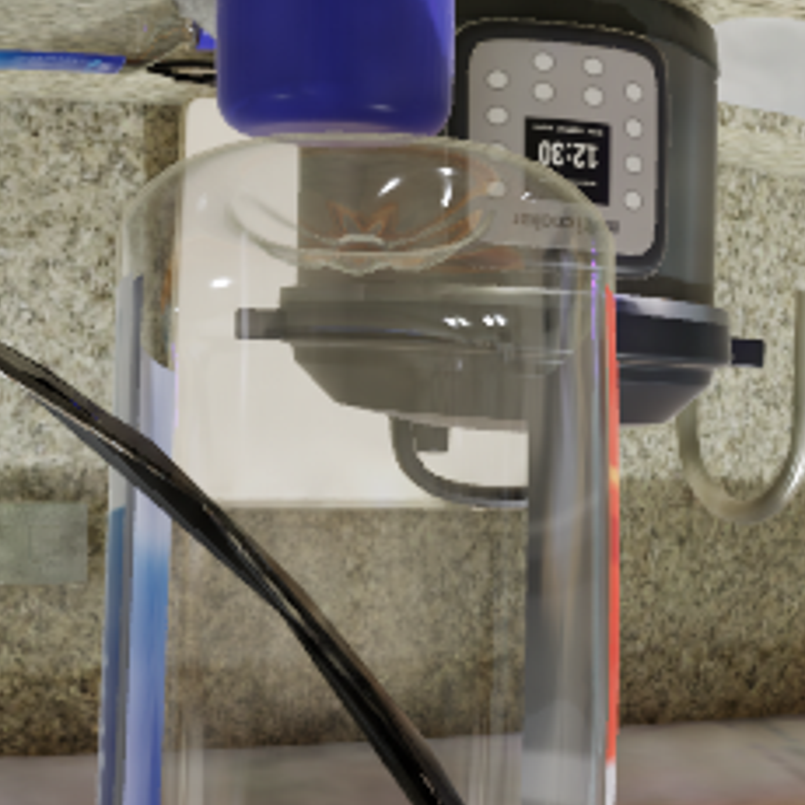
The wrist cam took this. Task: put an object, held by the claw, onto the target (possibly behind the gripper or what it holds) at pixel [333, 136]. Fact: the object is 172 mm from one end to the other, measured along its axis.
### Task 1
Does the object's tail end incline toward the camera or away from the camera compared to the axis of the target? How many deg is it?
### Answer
Toward, 16 degrees

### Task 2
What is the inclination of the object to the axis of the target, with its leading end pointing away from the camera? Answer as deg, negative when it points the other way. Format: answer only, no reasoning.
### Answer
16

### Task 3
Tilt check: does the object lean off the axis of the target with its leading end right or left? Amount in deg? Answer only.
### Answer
Left, 1 degree

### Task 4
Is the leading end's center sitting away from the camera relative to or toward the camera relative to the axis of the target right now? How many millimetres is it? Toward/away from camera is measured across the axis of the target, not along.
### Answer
Can't tell exactly from this view: somewhere between 6.0 mm toward and 7.0 mm away. I'd look again from closer, or from another side.

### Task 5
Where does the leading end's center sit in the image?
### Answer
(359, 203)

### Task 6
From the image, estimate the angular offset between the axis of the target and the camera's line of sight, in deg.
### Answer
81 degrees

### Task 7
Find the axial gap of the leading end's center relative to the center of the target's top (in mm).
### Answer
8.3 mm

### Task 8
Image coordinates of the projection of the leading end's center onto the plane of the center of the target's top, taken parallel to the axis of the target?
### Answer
(360, 142)

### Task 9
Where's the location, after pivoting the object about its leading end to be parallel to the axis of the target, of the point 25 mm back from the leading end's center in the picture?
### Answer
(354, 389)
